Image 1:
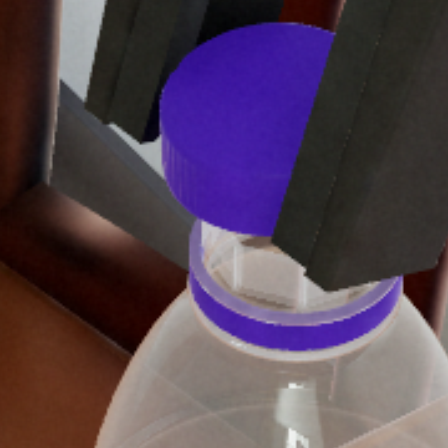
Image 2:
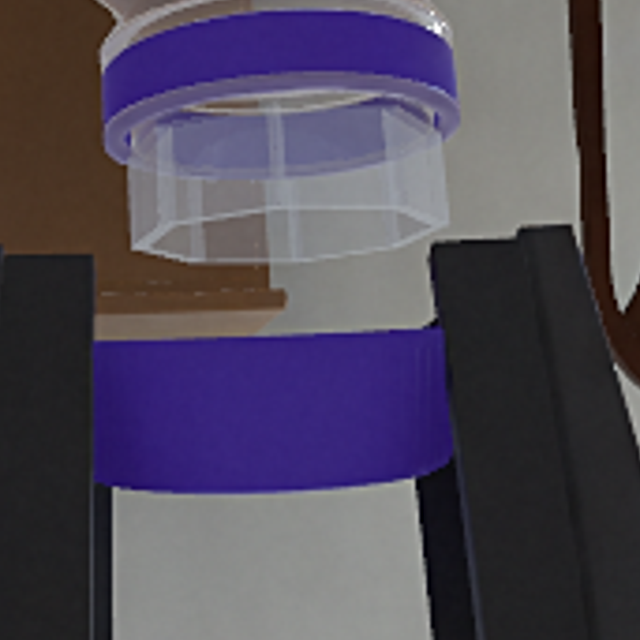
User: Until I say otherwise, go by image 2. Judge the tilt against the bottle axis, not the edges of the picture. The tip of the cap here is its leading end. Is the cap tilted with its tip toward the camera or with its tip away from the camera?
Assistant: It's tilted 6° with its tip toward the camera.
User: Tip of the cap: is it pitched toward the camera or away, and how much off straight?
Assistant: Toward, 6°
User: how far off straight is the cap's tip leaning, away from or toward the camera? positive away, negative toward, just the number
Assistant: -6°
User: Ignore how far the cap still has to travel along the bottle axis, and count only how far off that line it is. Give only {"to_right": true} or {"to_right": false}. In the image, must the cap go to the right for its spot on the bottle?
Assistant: {"to_right": true}
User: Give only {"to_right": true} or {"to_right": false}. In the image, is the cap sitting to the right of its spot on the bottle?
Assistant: {"to_right": false}
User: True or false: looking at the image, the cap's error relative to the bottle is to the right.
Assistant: False
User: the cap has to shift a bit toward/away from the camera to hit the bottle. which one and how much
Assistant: toward, 1.7 mm
